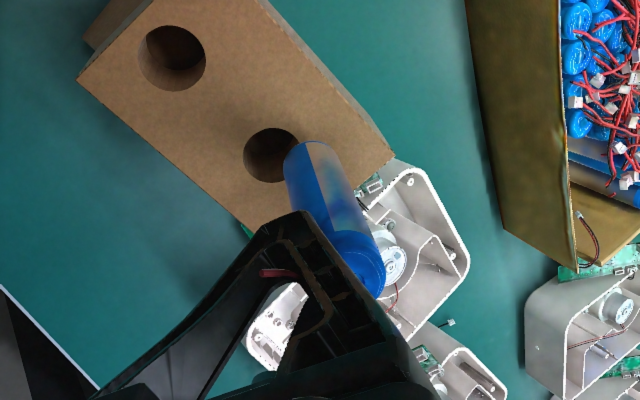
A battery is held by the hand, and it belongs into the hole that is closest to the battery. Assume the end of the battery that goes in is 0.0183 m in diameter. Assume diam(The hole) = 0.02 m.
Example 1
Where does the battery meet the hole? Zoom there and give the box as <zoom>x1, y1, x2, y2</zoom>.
<zoom>210, 80, 440, 310</zoom>
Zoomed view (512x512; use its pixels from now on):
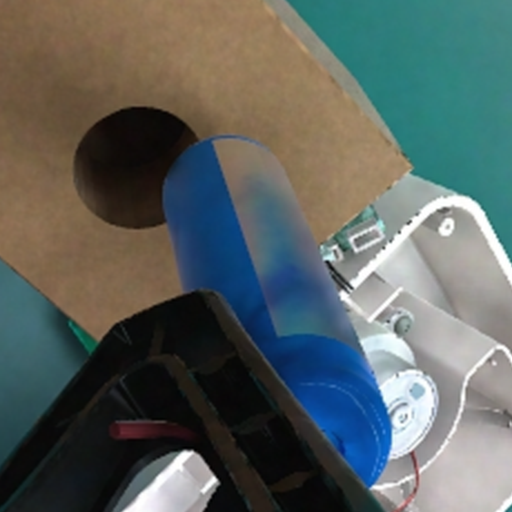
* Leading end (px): (224, 190)
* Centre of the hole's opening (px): (139, 169)
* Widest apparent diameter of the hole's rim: 133 px
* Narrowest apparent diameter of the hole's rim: 121 px
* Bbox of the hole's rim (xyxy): [72, 106, 205, 228]
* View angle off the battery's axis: 25 deg
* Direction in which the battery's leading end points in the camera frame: [-0.15, -0.46, 0.88]
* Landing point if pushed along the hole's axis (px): (215, 166)
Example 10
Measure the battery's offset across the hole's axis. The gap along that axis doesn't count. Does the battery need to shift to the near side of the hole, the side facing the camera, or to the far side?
near
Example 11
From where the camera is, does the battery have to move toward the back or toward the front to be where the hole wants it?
front
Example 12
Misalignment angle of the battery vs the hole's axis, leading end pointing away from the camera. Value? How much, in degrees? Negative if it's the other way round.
0
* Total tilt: 1 deg
